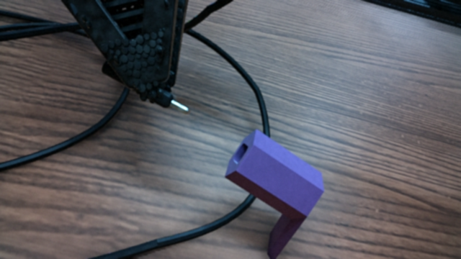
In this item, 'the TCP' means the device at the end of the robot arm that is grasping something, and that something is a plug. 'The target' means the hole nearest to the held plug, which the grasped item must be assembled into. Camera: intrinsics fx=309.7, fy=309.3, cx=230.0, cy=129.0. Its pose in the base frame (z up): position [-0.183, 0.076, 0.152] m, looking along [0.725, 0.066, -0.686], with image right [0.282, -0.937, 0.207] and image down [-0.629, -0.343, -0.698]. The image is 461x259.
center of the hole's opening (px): [240, 153]
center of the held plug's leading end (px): [189, 112]
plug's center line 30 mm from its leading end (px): [119, 73]
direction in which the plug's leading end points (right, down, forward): [0.87, 0.49, 0.04]
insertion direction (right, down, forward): [0.82, 0.55, 0.16]
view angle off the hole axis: 77 degrees
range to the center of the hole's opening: 12.2 cm
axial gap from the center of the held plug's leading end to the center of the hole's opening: 25.3 mm
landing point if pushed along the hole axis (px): [243, 148]
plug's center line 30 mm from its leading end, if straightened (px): [119, 67]

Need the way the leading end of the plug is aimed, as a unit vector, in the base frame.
[-0.04, -0.98, -0.18]

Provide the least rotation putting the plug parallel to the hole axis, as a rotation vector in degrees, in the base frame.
[8, -1, 2]

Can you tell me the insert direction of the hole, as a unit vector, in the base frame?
[0.00, -0.95, -0.32]

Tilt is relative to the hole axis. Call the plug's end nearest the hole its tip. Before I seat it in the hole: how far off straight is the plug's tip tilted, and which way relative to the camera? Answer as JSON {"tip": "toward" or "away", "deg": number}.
{"tip": "toward", "deg": 7}

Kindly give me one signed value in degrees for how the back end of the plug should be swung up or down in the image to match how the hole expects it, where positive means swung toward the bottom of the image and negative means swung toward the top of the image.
-4°

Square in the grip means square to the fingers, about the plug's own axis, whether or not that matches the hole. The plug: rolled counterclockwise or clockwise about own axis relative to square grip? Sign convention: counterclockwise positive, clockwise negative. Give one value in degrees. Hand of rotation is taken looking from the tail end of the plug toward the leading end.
-1
